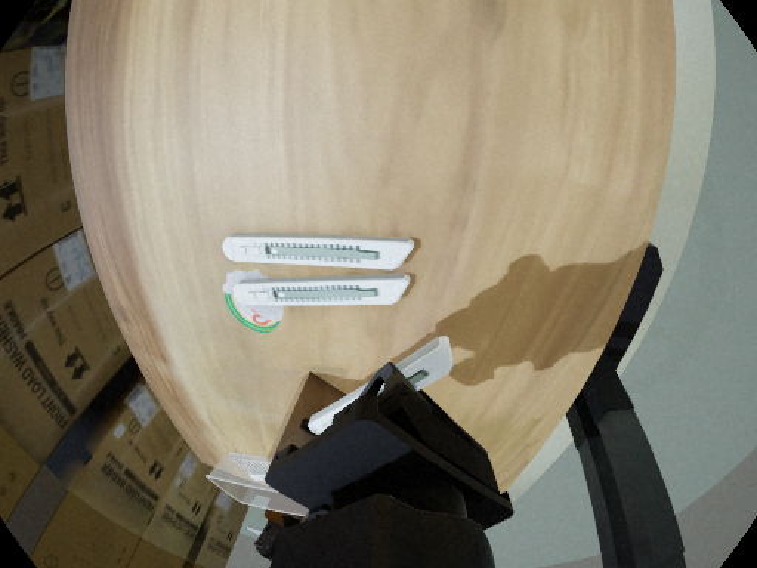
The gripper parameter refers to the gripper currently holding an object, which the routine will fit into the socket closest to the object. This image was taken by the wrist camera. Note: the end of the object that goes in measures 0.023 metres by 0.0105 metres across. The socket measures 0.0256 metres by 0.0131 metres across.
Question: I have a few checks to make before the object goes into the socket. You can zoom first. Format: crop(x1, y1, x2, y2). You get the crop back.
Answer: crop(250, 360, 400, 510)
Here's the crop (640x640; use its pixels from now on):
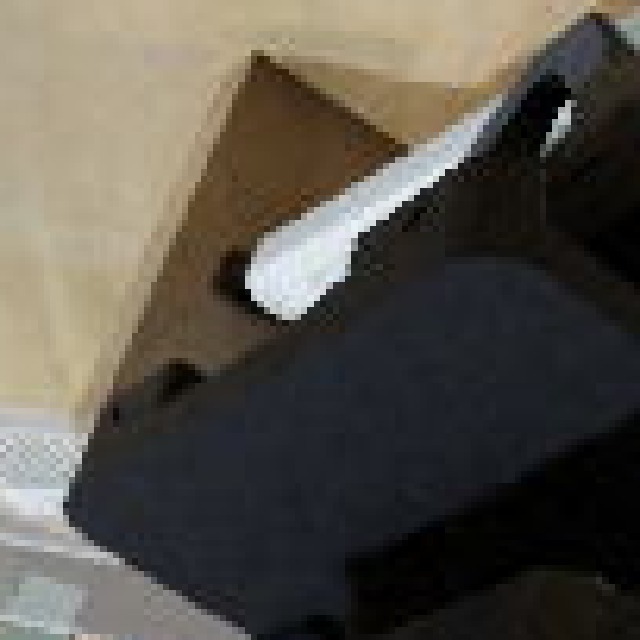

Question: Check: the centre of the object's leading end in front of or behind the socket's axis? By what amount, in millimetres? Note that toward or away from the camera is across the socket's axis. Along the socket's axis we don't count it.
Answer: 2.4 mm in front

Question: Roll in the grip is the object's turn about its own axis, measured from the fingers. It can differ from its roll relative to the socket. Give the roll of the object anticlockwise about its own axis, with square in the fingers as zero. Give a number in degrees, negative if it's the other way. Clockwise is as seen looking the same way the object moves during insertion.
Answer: 5.7

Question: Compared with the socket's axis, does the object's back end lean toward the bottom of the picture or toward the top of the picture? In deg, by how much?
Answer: 3.1° down

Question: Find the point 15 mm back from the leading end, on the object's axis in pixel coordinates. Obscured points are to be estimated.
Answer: (314, 273)

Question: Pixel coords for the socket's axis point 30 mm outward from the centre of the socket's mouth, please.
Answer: (342, 249)

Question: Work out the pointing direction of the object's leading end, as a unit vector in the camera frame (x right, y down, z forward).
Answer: [-0.66, 0.58, 0.47]

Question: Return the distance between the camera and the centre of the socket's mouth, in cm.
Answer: 29.1 cm

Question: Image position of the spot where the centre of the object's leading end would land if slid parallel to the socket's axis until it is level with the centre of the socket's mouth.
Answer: (262, 300)
